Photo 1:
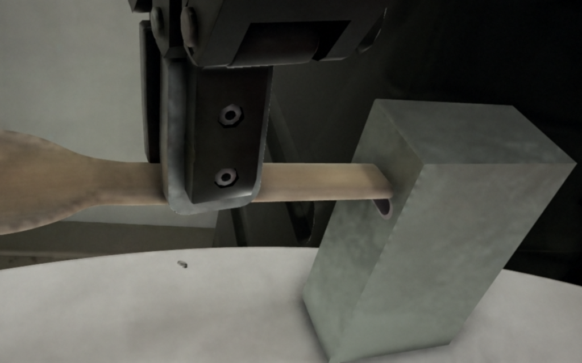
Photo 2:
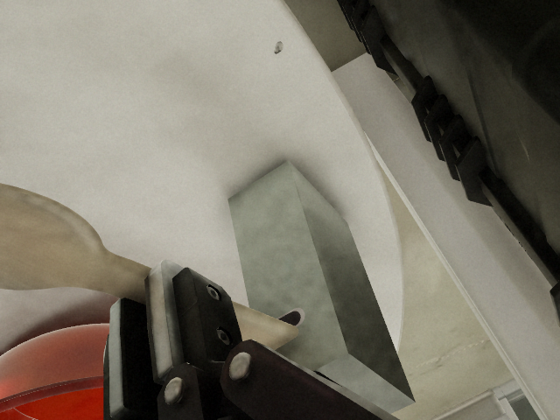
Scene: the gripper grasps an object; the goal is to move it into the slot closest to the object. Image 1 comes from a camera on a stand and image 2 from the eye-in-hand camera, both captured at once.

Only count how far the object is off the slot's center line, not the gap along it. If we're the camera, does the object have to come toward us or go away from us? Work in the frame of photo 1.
away from us
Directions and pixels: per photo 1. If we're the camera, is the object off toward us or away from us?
toward us
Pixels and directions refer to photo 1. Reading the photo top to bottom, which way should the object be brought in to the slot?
Toward the bottom
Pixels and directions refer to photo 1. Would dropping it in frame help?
Yes
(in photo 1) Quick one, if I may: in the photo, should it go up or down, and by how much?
Down, 4.7 mm
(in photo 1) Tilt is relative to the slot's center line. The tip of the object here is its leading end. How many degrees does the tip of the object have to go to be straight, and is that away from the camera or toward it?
8°, toward the camera
